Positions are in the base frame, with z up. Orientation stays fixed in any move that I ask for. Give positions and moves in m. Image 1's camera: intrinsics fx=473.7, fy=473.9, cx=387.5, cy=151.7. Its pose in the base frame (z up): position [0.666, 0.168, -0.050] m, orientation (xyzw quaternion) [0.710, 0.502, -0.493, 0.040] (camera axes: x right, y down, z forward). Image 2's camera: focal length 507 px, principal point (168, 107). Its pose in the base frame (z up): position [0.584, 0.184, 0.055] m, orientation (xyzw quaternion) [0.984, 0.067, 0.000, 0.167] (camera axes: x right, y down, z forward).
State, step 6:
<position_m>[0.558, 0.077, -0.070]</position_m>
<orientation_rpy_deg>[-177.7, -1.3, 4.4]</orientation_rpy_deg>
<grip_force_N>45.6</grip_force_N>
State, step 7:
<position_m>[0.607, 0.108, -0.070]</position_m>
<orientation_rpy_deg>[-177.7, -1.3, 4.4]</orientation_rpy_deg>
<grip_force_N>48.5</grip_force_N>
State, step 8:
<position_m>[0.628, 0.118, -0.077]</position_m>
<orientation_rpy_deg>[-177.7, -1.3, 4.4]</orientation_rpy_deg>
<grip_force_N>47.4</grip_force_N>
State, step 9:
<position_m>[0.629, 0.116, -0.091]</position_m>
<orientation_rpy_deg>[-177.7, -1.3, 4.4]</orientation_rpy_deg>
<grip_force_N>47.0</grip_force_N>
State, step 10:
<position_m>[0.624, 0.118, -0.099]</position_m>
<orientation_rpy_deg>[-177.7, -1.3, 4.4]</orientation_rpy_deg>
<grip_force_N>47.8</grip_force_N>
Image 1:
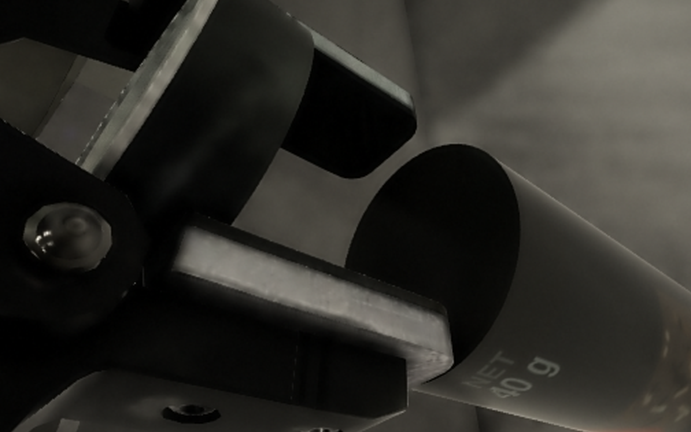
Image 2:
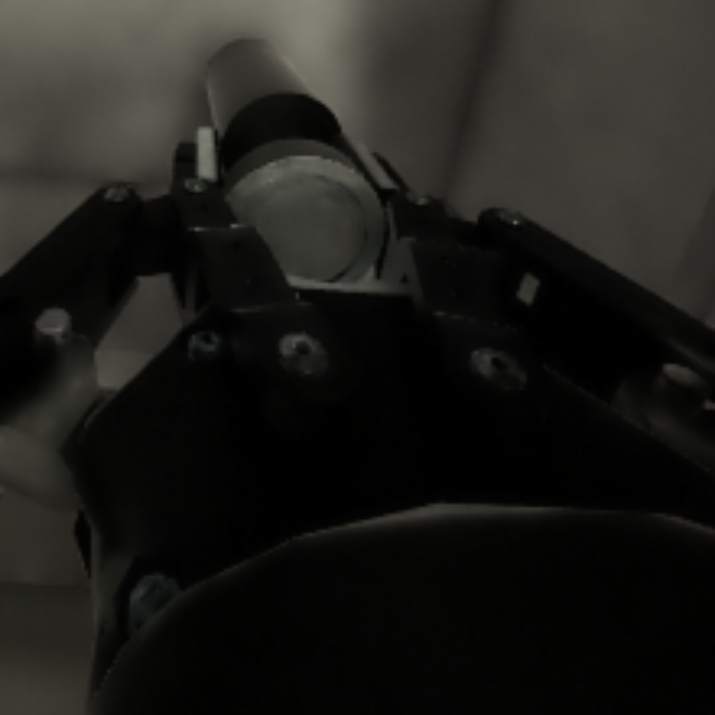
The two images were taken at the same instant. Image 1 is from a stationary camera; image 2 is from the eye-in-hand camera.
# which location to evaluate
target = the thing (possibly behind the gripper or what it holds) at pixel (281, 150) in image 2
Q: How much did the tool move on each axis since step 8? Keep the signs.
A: [-0.004, 0.000, -0.022]
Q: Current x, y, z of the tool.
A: [0.624, 0.118, -0.099]
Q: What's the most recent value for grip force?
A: 47.8 N
